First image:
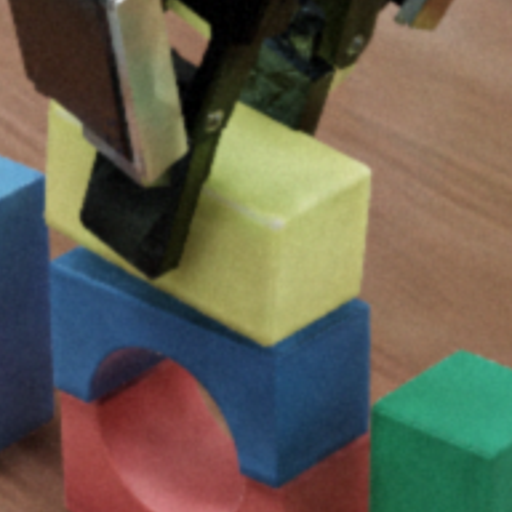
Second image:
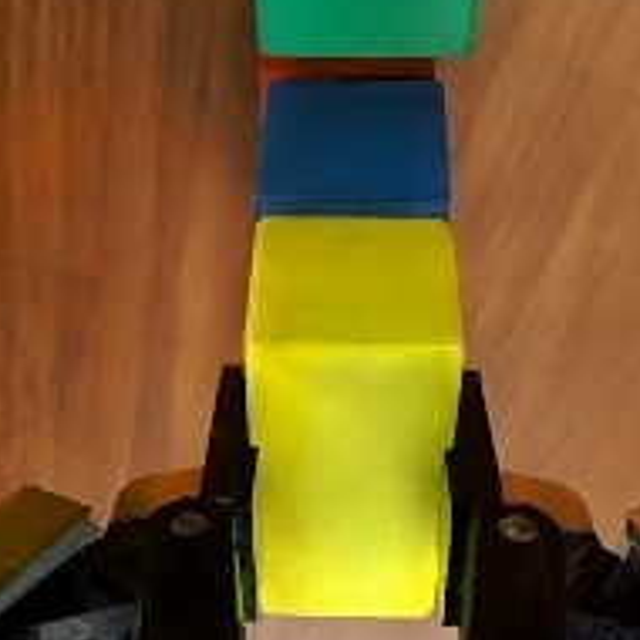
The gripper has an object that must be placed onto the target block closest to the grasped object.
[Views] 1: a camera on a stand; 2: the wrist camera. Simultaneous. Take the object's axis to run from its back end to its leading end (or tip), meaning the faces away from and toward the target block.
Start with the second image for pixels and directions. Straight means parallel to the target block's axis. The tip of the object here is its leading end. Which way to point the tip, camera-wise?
Toward the camera.

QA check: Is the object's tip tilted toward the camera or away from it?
The tip is tilted 6° away from the camera.

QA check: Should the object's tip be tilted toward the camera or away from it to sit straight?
The tip should be tilted 6° toward the camera.

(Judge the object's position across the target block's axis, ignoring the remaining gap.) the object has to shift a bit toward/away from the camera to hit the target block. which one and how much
toward, 1.7 mm

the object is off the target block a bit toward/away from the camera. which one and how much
away, 1.7 mm
